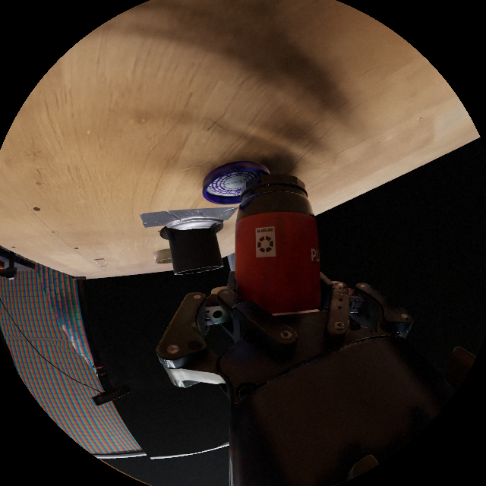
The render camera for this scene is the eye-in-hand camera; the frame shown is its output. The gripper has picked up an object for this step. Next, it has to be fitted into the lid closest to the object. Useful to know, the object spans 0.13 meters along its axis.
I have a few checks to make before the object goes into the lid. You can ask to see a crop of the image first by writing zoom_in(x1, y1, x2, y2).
zoom_in(180, 110, 390, 320)
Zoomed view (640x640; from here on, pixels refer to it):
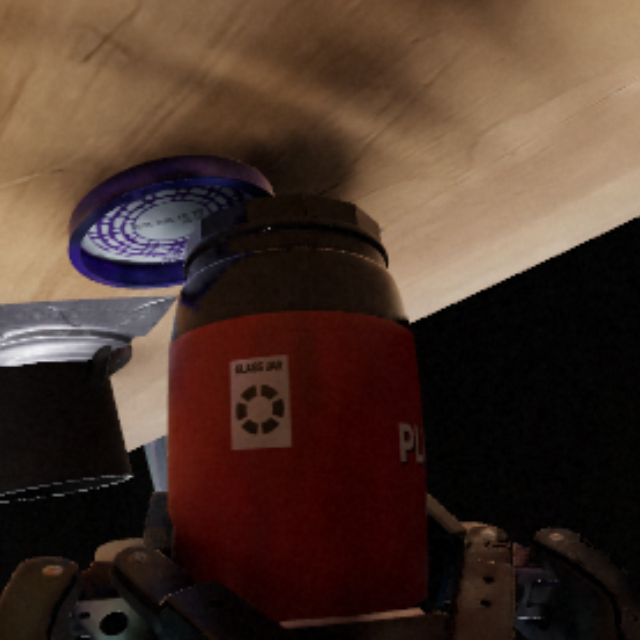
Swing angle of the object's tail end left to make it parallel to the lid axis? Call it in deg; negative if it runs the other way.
-11
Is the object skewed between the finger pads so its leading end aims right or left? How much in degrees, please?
0°
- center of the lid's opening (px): [176, 241]
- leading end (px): [283, 241]
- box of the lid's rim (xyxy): [79, 185, 269, 283]
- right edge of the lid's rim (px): [270, 216]
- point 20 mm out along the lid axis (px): [189, 299]
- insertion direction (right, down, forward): [-0.20, -0.96, 0.18]
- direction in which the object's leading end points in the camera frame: [-0.01, -0.99, 0.17]
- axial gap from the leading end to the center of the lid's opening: 7.0 mm
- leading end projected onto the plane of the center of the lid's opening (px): [277, 221]
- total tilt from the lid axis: 11°
